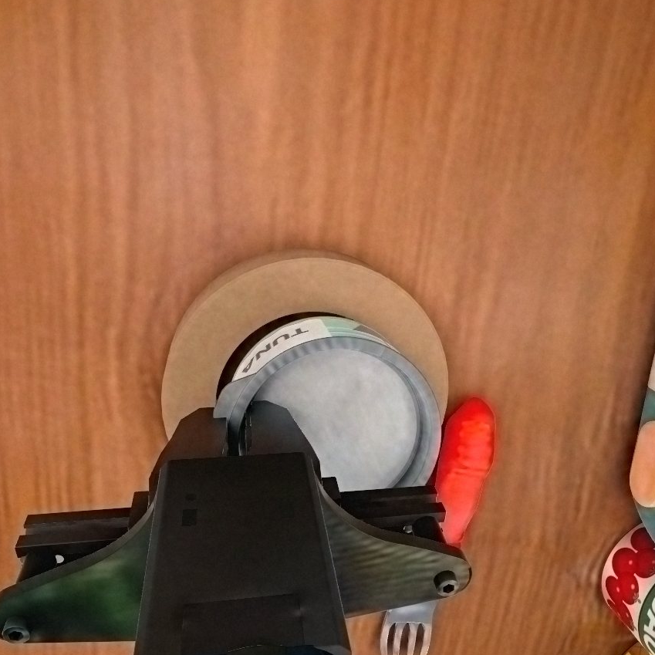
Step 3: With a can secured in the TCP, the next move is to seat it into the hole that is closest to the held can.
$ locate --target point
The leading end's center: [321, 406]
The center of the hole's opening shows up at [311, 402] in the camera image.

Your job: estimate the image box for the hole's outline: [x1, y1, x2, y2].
[215, 311, 401, 484]

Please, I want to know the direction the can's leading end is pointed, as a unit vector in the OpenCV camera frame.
[-0.19, -0.30, 0.94]

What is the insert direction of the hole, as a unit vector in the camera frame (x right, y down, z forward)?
[-0.18, -0.34, 0.92]

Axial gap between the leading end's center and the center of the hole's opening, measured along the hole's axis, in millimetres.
10 mm

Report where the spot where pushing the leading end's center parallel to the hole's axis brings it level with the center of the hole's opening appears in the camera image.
[317, 395]

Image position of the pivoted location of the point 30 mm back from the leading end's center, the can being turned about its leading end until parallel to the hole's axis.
[335, 444]

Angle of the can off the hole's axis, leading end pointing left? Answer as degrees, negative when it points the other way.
1

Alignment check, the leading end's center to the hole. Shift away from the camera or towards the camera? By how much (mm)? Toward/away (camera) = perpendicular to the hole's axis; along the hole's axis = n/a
away, 2 mm

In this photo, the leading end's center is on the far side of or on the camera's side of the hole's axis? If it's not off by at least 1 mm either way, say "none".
camera's side

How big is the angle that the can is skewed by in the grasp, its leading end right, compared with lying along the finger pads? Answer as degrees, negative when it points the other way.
-1

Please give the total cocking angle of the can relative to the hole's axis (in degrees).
3°
